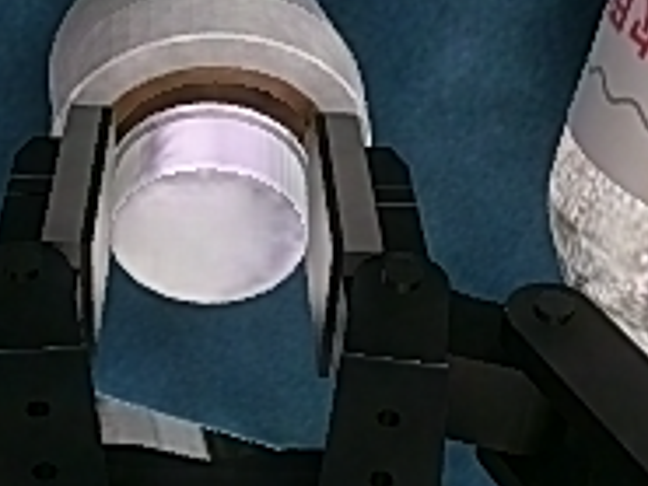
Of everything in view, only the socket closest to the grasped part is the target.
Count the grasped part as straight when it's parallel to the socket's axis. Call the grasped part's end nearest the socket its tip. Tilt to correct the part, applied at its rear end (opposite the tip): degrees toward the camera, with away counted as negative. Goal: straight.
-3°
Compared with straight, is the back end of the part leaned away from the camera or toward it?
Toward the camera
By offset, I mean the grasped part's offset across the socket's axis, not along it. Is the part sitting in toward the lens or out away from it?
in
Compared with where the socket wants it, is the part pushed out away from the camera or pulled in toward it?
Pulled in
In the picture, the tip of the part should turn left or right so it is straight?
left
